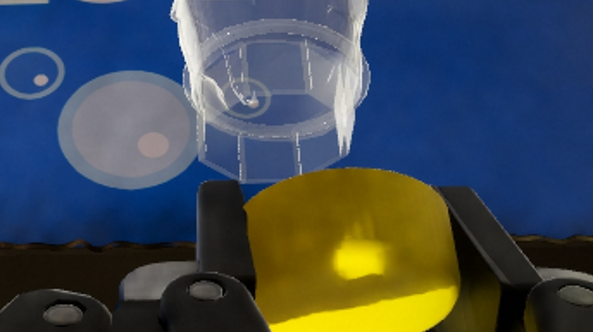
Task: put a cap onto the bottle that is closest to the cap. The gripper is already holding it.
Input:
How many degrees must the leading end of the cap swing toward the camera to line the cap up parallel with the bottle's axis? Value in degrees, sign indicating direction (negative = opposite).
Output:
0

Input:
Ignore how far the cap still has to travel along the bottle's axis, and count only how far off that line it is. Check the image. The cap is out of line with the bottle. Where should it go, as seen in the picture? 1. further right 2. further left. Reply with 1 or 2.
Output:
2

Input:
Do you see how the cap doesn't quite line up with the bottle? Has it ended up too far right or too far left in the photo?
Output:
It's ended up too far right.

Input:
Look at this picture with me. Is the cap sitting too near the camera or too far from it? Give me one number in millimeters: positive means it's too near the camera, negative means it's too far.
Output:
+5.0 mm

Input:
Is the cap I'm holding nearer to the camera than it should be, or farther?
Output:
It's nearer than it should be.
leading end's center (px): (339, 224)
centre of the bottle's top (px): (274, 139)
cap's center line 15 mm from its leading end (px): (349, 305)
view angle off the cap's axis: 59 degrees
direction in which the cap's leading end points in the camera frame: [0.00, -0.85, 0.53]
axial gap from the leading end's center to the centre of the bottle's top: 22.7 mm
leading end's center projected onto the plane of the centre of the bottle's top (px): (326, 117)
